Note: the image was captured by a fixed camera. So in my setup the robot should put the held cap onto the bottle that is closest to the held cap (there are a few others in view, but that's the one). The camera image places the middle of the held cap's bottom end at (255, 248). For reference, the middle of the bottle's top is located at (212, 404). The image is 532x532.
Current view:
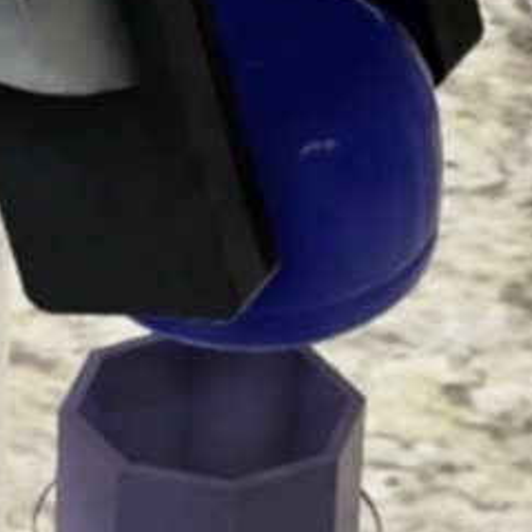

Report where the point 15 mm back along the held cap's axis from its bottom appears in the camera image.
(252, 104)
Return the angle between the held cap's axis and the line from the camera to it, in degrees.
54
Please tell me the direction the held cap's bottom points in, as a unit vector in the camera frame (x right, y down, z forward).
[0.02, 0.76, 0.65]
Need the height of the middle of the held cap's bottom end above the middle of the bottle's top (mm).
11.8
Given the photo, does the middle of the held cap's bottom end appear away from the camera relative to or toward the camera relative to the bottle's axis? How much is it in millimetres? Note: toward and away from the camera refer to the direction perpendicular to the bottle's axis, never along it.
6.6 mm away
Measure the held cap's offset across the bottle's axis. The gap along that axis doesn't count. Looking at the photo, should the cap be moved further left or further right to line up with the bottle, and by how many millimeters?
Further left, 3.1 mm
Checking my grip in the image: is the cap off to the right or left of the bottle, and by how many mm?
Right, 3.1 mm
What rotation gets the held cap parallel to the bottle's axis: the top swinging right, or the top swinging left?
right
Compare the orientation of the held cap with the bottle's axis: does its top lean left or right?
left
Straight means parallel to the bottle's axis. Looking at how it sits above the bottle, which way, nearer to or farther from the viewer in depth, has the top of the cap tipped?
Toward the viewer
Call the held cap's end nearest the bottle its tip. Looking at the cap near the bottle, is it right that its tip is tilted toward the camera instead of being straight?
No
